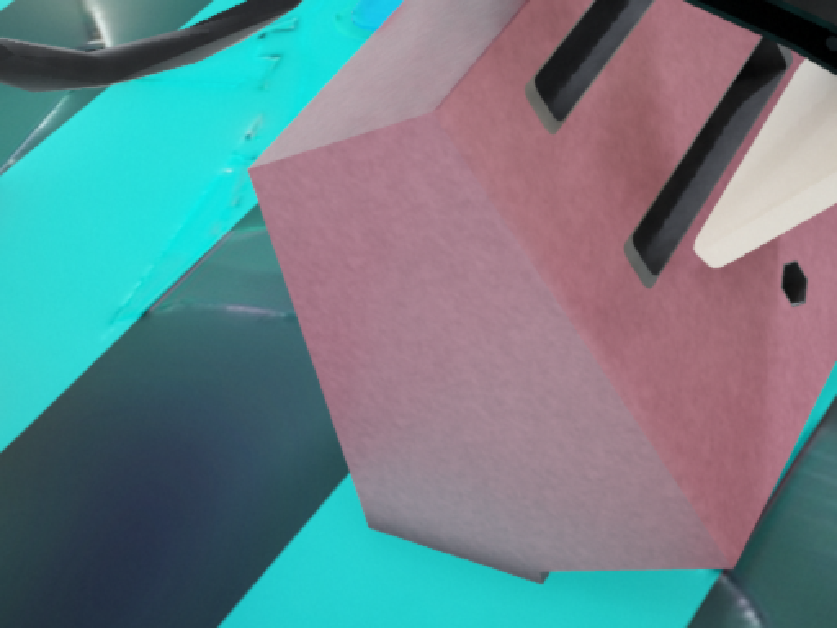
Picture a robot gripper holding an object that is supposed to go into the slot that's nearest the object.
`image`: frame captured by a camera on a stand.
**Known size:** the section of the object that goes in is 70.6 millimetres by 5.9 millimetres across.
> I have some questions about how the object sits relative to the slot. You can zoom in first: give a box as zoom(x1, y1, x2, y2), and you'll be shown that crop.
zoom(357, 0, 837, 480)
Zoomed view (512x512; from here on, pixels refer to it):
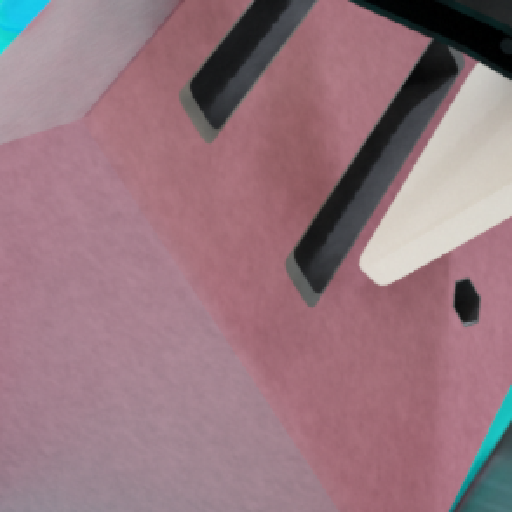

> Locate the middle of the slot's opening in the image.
(382, 155)

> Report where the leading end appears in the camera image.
(425, 170)

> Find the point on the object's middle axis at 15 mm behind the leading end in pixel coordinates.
(480, 136)

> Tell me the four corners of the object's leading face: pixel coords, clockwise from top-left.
(471, 65), (491, 85), (374, 289), (351, 267)

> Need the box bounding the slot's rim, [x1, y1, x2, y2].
[291, 30, 460, 297]

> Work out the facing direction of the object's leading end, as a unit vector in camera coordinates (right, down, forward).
[-0.50, 0.35, 0.80]

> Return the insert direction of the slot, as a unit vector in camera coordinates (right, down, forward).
[-0.69, 0.13, 0.71]

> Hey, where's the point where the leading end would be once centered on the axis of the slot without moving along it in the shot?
(419, 146)

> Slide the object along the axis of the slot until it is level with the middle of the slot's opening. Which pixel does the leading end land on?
(388, 179)

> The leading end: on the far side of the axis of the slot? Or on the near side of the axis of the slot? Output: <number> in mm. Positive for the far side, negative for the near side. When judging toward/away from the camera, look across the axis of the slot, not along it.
0.4

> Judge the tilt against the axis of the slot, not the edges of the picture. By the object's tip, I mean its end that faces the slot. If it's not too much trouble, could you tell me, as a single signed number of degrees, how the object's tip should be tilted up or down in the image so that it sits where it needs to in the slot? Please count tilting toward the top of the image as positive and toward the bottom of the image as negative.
+15.2°

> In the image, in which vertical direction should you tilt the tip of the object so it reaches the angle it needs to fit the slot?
Up

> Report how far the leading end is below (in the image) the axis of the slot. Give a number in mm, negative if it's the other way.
4.8

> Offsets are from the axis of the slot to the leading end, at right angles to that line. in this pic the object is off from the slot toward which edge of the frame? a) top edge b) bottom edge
b

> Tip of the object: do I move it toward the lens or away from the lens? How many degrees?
Toward the lens, 9.2°

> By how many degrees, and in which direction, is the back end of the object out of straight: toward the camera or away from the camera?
9.2°, toward the camera

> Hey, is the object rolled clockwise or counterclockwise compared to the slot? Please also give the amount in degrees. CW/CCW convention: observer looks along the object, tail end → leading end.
0.9° counterclockwise
